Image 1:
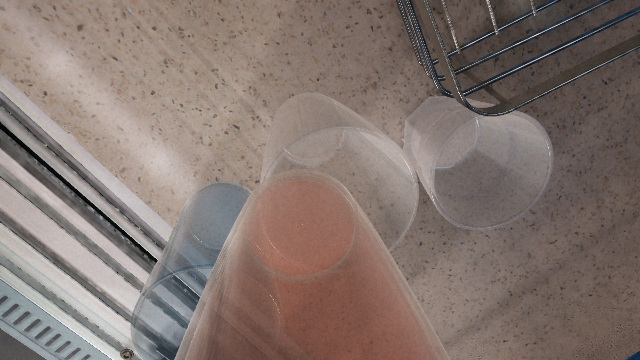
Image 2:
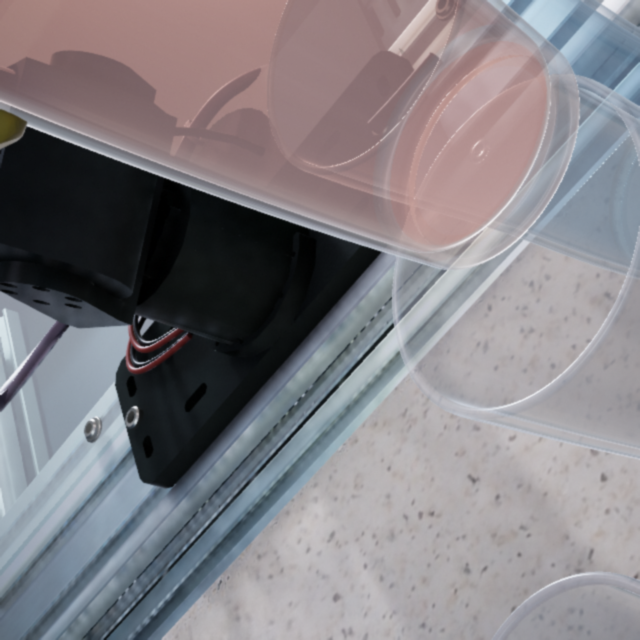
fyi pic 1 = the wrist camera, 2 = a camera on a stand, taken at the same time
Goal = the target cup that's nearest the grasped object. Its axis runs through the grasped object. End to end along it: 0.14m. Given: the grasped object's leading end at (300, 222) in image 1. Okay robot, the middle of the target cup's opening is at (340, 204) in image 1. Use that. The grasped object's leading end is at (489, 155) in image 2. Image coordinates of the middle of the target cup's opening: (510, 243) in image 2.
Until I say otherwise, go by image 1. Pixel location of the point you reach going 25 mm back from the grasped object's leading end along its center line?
(302, 248)
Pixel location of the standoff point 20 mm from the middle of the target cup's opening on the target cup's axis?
(348, 223)
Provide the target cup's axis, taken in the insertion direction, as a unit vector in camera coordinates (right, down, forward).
[-0.14, -0.38, 0.92]
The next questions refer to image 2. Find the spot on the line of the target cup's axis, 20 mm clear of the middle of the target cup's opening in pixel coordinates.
(447, 216)
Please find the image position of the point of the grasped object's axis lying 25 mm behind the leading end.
(412, 113)
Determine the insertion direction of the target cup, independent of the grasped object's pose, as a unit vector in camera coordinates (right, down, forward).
[0.77, 0.27, 0.58]
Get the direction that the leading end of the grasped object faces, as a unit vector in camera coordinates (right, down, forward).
[0.75, 0.34, 0.56]
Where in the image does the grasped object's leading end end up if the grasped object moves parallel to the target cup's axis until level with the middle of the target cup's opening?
(503, 162)
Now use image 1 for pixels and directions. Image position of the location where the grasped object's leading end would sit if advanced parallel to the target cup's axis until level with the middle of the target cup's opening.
(299, 218)
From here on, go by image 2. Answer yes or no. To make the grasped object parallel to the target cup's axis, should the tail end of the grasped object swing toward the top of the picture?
no
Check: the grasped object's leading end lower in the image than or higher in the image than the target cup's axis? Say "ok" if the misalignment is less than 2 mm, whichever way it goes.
higher
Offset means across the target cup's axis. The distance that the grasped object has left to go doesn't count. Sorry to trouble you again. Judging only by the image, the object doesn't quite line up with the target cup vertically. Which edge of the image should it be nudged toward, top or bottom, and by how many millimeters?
Bottom, 17 mm
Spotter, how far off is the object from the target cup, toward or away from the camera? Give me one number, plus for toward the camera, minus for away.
-14 mm
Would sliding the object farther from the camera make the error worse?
Yes
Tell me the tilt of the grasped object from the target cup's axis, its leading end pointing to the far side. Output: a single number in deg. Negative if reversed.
-1.5
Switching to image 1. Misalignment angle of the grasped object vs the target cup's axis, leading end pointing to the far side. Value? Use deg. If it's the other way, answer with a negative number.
1.4
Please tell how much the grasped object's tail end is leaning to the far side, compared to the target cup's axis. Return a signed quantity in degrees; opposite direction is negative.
-1.4
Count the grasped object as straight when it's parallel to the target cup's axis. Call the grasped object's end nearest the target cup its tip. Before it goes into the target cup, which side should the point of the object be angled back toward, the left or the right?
It should be angled back toward the left.
